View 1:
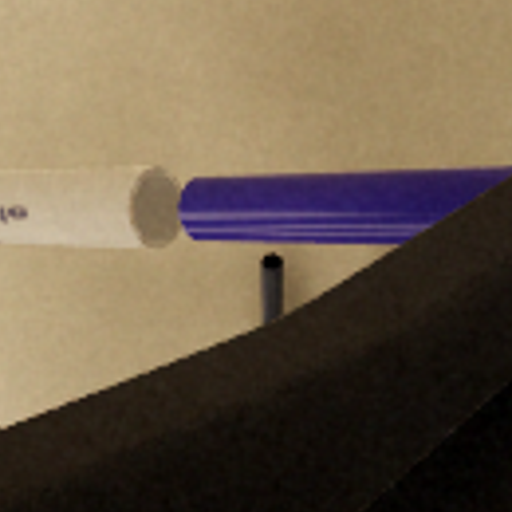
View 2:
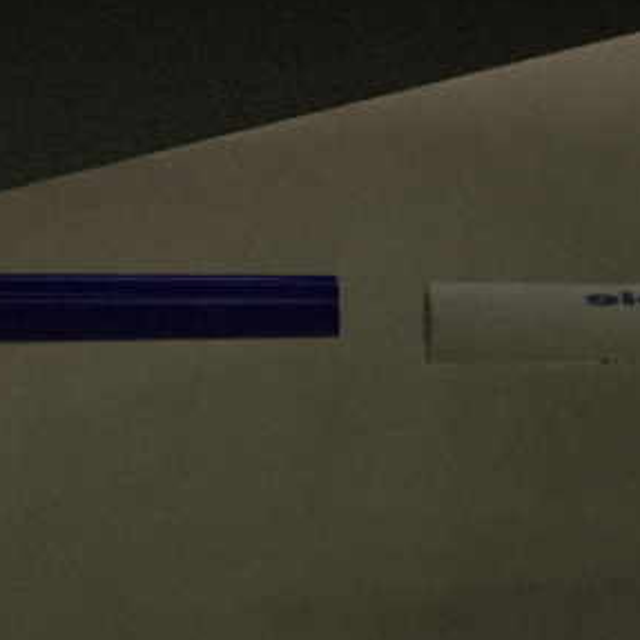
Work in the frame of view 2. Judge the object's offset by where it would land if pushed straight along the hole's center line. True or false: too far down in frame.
False

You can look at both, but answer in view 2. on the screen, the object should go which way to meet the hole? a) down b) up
a

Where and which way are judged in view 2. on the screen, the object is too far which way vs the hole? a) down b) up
b

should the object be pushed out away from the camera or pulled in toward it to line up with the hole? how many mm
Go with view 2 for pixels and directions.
pushed out away from the camera, 3.0 mm
